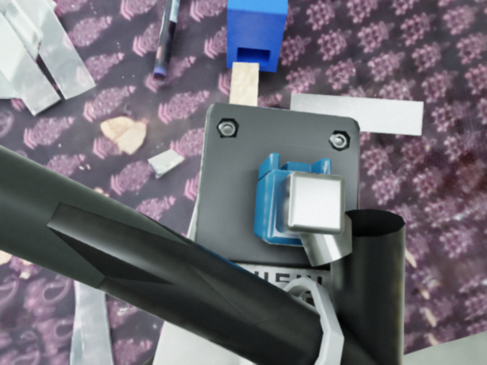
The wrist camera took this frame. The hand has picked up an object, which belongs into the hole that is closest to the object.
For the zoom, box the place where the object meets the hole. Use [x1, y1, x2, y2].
[200, 20, 300, 120]
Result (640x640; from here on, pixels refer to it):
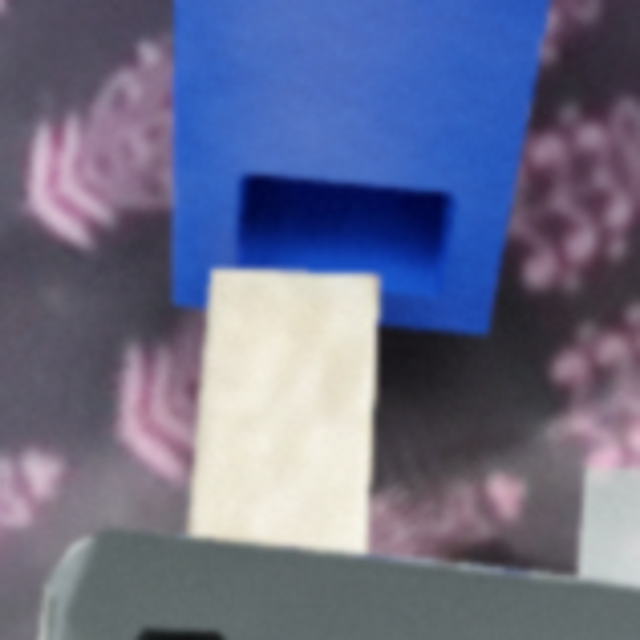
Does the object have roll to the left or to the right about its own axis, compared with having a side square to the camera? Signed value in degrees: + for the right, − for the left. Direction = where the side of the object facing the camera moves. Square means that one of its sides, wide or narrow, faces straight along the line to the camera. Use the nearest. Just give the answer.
-3
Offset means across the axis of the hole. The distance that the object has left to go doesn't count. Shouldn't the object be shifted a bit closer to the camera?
Yes
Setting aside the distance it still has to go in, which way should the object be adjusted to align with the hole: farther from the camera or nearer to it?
Nearer
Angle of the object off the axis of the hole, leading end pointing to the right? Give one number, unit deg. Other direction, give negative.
-1
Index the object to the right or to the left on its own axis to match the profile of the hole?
right
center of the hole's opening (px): [343, 236]
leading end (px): [295, 303]
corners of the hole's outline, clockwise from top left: [238, 172], [458, 193], [441, 296], [234, 277]
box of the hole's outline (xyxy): [234, 172, 458, 296]
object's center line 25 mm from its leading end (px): [283, 476]
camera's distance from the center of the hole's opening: 26.9 cm
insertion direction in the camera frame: [0.08, -0.91, 0.40]
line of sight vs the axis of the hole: 47°
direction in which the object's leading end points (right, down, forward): [0.06, -0.91, 0.42]
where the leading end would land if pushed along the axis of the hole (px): [297, 283]
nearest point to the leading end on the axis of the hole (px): [341, 256]
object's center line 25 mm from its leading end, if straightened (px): [278, 478]
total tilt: 2°
